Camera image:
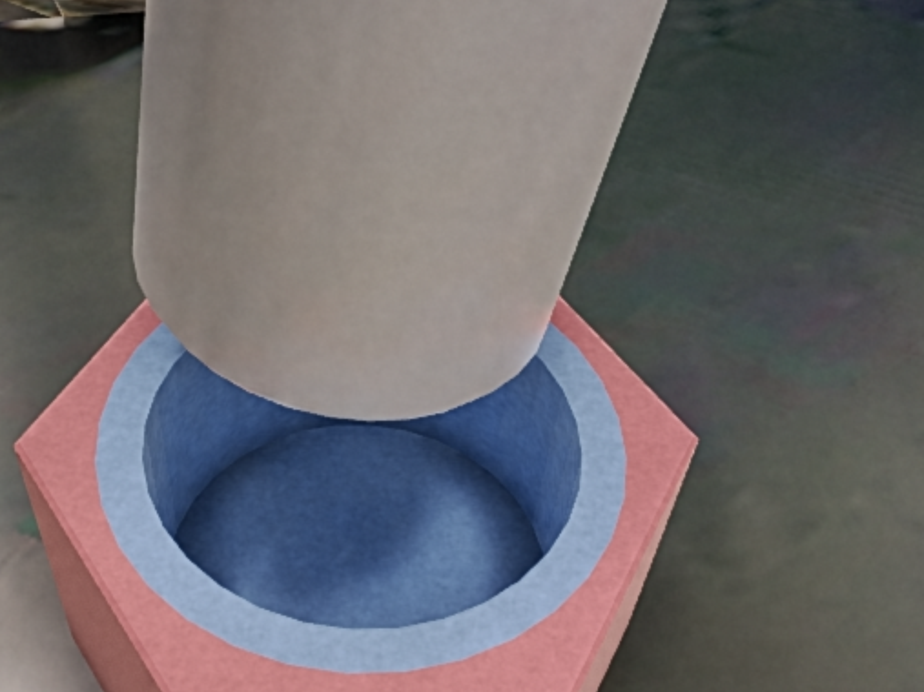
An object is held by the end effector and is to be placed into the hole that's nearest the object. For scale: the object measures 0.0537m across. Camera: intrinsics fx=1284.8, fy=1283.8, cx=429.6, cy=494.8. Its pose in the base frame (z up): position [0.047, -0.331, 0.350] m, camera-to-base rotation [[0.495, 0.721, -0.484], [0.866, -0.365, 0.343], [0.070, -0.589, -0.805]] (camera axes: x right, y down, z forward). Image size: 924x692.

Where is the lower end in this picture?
(343, 283)
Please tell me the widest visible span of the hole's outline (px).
439
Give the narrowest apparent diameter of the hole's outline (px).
342
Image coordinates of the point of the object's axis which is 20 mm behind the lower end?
(370, 154)
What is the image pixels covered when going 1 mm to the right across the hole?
7.9
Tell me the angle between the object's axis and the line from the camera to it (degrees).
52
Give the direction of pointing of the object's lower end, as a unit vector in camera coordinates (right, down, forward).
[-0.21, 0.66, 0.73]
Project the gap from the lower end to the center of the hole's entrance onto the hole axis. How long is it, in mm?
8.5 mm
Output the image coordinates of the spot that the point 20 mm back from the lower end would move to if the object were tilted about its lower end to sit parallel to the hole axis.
(345, 161)
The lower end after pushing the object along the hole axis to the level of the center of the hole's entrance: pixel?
(342, 328)
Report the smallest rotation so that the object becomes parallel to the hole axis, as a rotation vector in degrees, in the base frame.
[10, 1, 0]
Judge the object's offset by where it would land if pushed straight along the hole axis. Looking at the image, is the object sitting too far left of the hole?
Yes
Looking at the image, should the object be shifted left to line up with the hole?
No
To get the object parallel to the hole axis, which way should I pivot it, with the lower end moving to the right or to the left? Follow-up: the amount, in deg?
8 degrees right
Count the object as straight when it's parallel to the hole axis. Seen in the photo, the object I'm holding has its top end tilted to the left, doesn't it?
No
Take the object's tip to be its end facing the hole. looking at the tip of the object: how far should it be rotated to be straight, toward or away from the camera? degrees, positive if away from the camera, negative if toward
+6°
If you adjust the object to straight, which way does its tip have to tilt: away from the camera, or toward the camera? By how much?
Away from the camera, 6 degrees
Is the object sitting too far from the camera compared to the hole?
Yes
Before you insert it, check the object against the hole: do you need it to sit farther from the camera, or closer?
Closer
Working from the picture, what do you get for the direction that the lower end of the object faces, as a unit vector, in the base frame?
[0.02, -0.17, -0.98]
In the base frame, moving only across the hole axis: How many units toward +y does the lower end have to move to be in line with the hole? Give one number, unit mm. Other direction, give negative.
-6.3
